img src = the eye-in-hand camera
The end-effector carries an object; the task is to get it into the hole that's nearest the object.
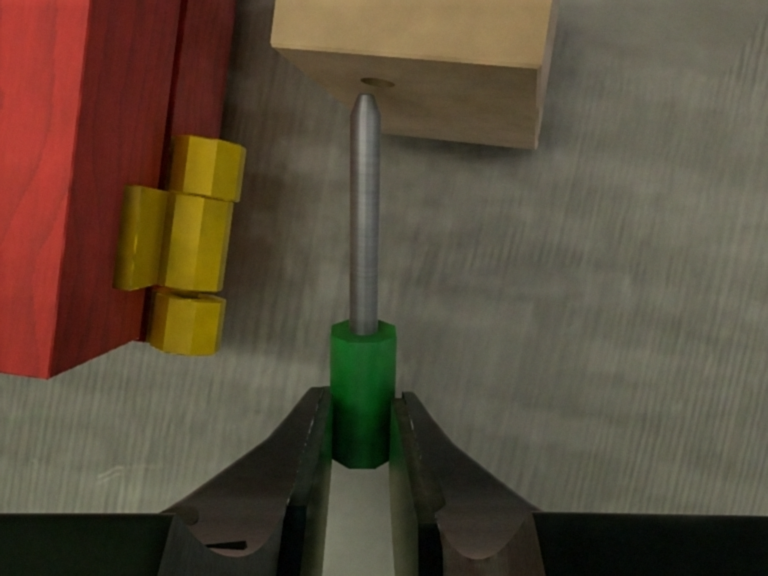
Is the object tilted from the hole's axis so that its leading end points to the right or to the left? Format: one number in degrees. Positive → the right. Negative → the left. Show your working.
Leading end at [365, 93]
50 mm back along its center line: [363, 337]
If it were straight, that would be at [330, 351]
The difference has a component of 31.2 px to the right
At about 4.9 px/mm, that's 31.2 / 4.9 = 6.4 mm
Its back end leans asin(6.4 / 50) = 7° that way, so its leading end points to the left
=> -7

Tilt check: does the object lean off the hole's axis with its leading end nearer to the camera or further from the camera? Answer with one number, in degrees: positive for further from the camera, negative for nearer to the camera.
-13
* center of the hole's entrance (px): [377, 82]
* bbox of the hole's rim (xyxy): [360, 77, 395, 87]
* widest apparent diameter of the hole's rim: 35 px
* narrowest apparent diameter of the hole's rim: 8 px
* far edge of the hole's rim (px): [377, 86]
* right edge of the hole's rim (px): [395, 85]
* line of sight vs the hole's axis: 77°
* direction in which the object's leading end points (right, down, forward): [0.02, -0.95, -0.31]
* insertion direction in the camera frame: [0.14, -0.99, -0.08]
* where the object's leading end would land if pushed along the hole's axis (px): [367, 80]
